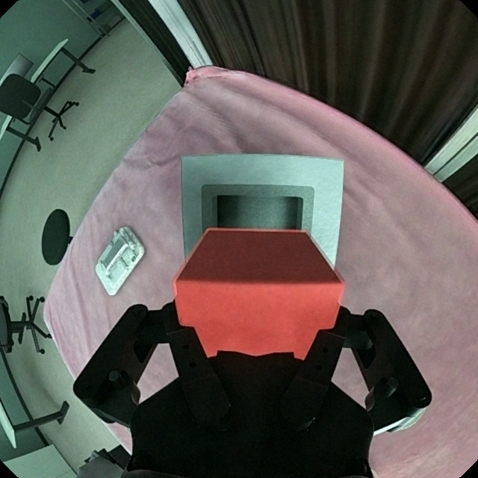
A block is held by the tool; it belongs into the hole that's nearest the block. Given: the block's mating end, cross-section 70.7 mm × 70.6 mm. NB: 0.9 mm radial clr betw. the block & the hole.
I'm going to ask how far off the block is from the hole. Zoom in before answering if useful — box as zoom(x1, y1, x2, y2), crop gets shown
zoom(110, 200, 370, 460)
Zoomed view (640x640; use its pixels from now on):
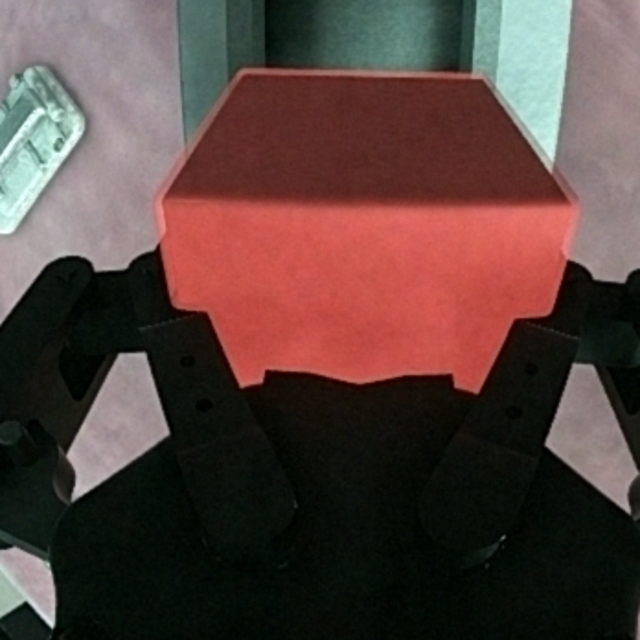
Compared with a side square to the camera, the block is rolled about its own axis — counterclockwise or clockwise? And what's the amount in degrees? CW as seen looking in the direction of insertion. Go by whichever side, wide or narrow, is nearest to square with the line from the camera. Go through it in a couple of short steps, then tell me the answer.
Across its leading end, its midline runs from (243, 178) to (476, 184)
Square to the camera, that would run from (244, 181) to (476, 181)
So it's rolled about 1° clockwise
So: Clockwise, 1°
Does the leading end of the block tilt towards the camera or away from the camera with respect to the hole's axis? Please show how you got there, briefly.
If it were straight, the block would be seen about 24° from end-on
It's seen about 29° from end-on
Its tail end leans 29 - 24 = 5° away from the camera, so its leading end points towards the camera
So: Towards
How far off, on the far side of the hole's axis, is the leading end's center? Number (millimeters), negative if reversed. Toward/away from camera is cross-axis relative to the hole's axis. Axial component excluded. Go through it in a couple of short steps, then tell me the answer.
Leading end at (360, 182), hole at (362, 98)
Gap along the axis ≈ 25.7 mm
Pushed straight in, it lands at (360, 151)
Its miss has a component of 53.0 px away from the camera
Scale that way ≈ 2.84 px/mm
Offset = 53.0 / 2.84 = 18.7 mm
So: 18.7
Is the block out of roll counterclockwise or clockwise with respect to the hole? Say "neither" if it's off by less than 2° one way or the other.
neither
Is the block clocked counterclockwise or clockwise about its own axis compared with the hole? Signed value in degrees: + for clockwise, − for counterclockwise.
0
